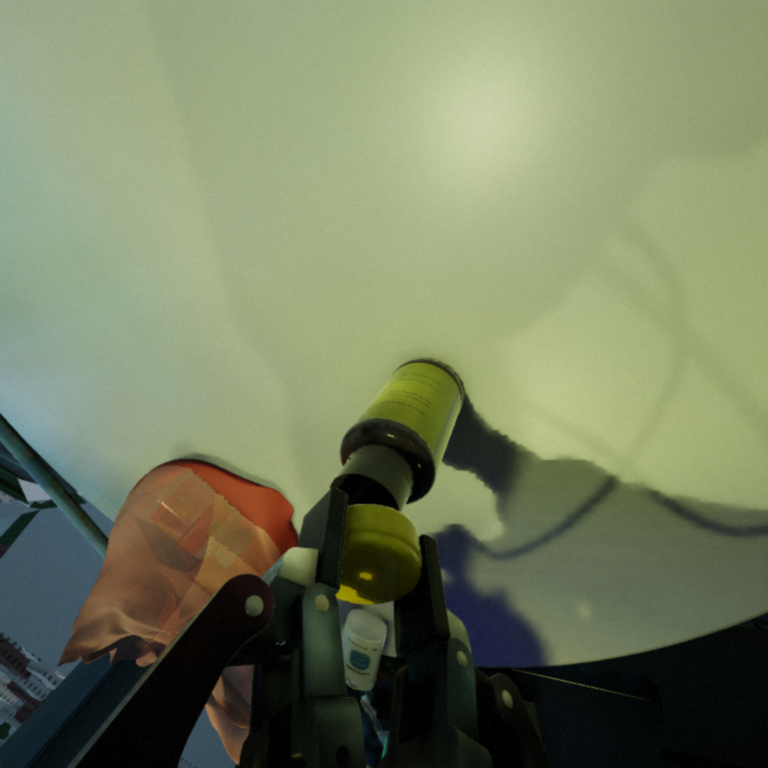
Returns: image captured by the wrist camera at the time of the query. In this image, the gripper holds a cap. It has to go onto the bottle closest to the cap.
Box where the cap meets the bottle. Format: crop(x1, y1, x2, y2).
crop(300, 430, 480, 610)
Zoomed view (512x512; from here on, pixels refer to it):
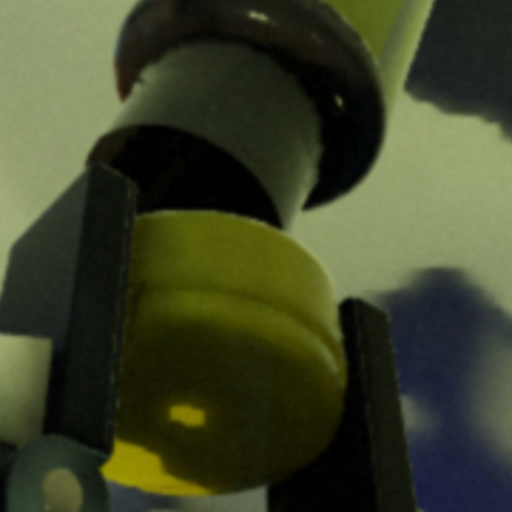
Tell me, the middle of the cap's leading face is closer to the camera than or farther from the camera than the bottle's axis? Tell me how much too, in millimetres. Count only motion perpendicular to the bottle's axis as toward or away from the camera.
Farther, 1 mm
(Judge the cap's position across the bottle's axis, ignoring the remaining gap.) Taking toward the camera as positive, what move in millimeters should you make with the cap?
1 mm
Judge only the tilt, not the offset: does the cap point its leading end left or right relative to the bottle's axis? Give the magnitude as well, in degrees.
Left, 19°
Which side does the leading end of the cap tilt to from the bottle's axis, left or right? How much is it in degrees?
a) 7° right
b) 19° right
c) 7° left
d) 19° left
d
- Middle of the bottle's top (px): (180, 211)
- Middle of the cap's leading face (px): (195, 307)
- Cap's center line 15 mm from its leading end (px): (189, 409)
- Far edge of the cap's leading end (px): (156, 387)
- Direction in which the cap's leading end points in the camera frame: [0.02, -0.52, 0.86]
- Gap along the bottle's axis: 12 mm
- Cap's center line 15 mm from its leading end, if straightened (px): (151, 400)
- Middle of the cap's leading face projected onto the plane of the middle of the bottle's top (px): (226, 242)
